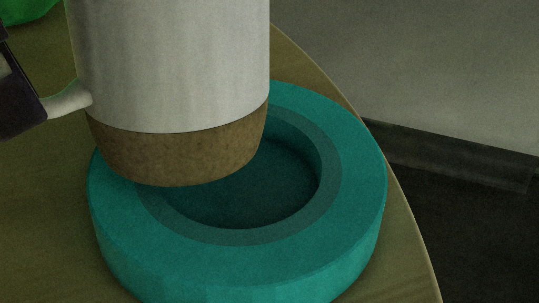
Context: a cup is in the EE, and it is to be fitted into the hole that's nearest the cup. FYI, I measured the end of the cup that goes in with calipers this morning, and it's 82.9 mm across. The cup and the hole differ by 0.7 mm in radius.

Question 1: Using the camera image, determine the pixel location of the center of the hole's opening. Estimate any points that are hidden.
x=238, y=164
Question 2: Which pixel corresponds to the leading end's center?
x=182, y=147
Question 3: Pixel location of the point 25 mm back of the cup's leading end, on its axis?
x=178, y=101
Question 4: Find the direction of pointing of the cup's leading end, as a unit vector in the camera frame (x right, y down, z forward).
[0.01, 0.87, 0.49]
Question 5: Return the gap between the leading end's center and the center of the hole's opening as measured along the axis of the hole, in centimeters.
0.98
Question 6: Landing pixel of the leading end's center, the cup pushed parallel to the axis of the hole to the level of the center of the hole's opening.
x=183, y=162
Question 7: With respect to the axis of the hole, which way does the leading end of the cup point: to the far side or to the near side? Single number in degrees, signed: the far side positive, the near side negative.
-14
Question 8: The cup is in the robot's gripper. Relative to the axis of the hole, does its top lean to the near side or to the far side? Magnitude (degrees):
14° to the far side
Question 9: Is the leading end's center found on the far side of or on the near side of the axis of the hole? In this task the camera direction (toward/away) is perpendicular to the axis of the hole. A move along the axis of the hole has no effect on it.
far side
